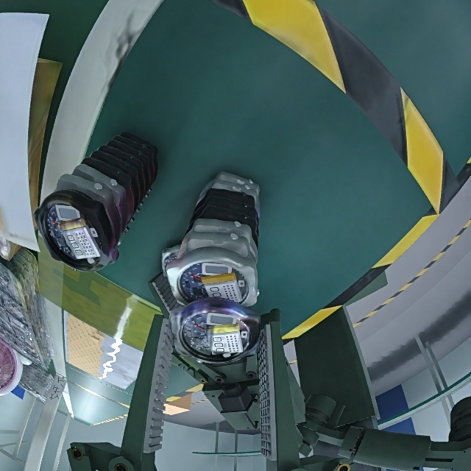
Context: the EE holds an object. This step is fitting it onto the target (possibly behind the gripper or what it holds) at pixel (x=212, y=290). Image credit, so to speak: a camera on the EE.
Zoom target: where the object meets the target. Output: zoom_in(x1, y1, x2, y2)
zoom_in(110, 230, 280, 400)
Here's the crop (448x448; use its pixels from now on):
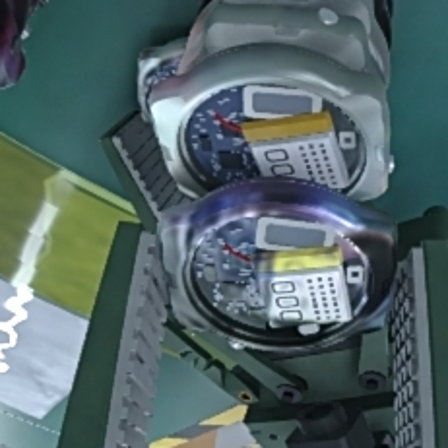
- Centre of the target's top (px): (271, 157)
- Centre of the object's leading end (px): (280, 256)
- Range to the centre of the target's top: 12.1 cm
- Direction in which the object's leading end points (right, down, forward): [-0.02, -0.34, 0.94]
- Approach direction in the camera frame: [0.02, -0.55, 0.83]
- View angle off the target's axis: 48°
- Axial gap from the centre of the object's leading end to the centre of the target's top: 10.2 mm
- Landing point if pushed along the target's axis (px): (283, 217)
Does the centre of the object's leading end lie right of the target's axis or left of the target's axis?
Right
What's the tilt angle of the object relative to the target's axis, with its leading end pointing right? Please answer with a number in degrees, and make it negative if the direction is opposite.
-1
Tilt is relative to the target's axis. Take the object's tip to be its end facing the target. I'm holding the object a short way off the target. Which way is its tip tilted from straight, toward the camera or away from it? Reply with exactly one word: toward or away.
away
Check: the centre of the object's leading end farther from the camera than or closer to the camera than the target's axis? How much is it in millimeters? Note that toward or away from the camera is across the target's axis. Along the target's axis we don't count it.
Farther, 19.3 mm
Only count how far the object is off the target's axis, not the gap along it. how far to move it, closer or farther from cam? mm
closer, 19.3 mm
